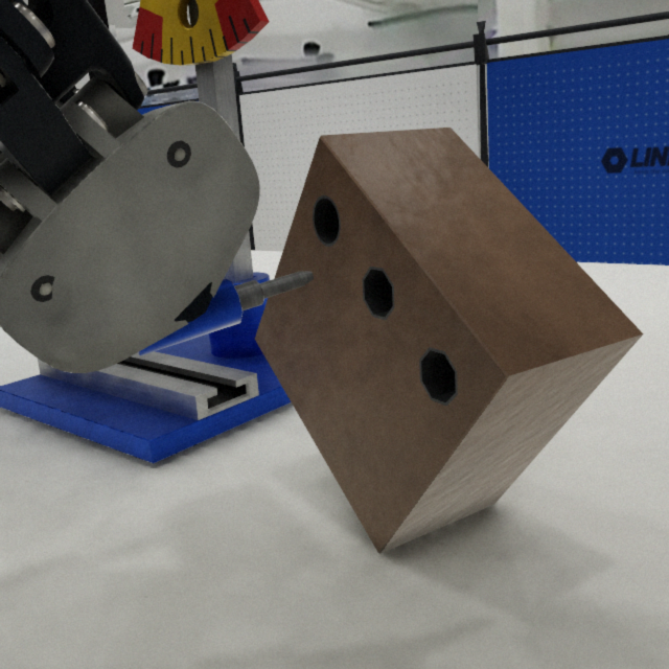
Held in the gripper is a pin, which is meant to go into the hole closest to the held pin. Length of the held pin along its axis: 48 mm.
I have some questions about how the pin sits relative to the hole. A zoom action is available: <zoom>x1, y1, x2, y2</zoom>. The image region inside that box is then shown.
<zoom>120, 110, 420, 410</zoom>
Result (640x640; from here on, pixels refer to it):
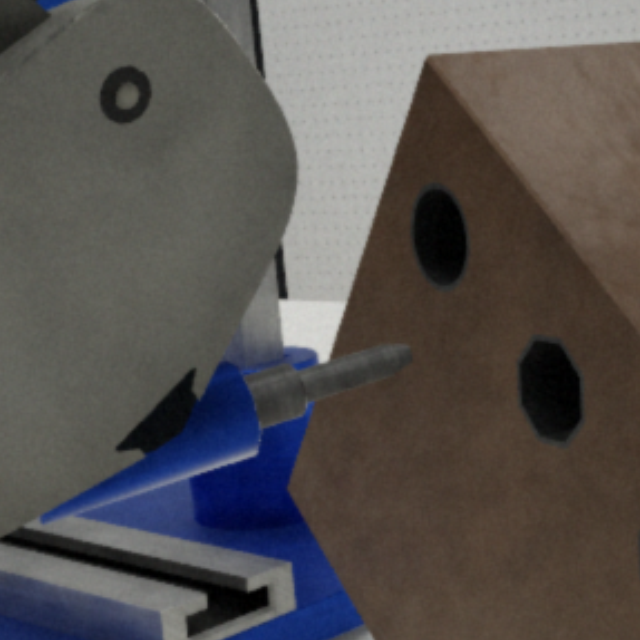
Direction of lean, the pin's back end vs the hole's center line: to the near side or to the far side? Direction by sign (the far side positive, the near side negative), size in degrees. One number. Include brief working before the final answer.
Leading end at (407, 353)
20 mm back along its center line: (257, 401)
If it were straight, that would be at (260, 380)
The difference has a component of 9.5 px to the far side
At about 3.68 px/mm, that's 9.5 / 3.68 = 2.6 mm
Its back end leans asin(2.6 / 20) = 7° that way, so its leading end points to the near side
Answer: 7
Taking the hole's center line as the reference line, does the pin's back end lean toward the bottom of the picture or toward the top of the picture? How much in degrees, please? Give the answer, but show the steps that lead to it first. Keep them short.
Leading end at (407, 353)
20 mm back along its center line: (257, 401)
If it were straight, that would be at (260, 380)
The difference has a component of 19.7 px toward the bottom of the picture
At about 8.67 px/mm, that's 19.7 / 8.67 = 2.3 mm
Its back end leans asin(2.3 / 20) = 7° that way, so its leading end points toward the top of the picture
Answer: Down, 7°
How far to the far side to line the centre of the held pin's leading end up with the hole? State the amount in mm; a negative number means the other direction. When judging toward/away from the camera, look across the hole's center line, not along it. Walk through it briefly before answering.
Leading end at (407, 353), hole at (549, 391)
Gap along the axis ≈ 17.3 mm
Pushed straight in, it lands at (523, 333)
Its miss has a component of 15.8 px to the far side
Scale that way ≈ 4.55 px/mm
Offset = 15.8 / 4.55 = 3.5 mm
Answer: -3.5
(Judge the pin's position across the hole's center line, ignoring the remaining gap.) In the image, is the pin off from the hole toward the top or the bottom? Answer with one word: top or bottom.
top
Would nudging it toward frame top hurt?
Yes
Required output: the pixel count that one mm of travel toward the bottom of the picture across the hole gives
8.0
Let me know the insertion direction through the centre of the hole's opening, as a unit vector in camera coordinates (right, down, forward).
[0.83, -0.19, 0.52]
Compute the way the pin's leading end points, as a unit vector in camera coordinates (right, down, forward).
[0.87, -0.31, 0.40]
